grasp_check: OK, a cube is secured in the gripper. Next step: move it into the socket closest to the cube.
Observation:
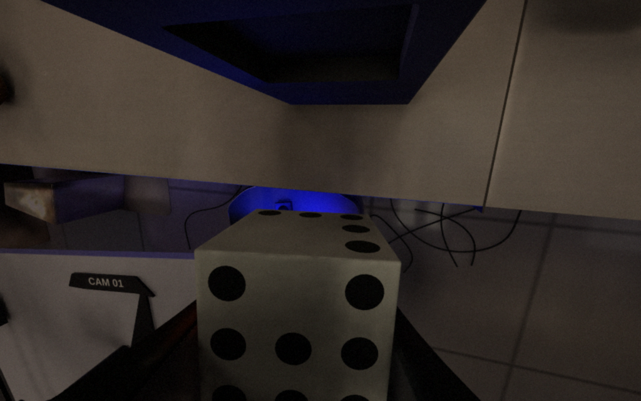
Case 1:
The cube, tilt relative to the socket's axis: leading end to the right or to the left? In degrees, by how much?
Right, 1 deg
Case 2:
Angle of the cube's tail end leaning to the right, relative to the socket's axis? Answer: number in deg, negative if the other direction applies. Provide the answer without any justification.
-1
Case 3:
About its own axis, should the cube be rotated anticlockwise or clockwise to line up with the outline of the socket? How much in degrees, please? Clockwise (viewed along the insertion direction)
Anticlockwise, 11 deg
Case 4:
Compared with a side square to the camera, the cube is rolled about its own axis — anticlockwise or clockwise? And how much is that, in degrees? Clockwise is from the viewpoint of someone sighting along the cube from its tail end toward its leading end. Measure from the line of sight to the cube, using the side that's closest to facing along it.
Anticlockwise, 5 deg
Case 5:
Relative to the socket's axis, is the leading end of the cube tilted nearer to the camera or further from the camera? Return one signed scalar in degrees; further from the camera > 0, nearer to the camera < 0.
4
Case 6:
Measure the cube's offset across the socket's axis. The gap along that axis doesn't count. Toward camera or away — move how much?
6 mm away from the camera.
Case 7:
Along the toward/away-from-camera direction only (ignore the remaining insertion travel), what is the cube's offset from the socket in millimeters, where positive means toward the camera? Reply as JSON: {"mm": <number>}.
{"mm": 6}
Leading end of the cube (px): (306, 225)
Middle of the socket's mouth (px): (310, 60)
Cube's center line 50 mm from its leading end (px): (302, 339)
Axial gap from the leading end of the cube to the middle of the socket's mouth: 60 mm
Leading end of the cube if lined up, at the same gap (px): (307, 221)
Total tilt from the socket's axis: 5 deg
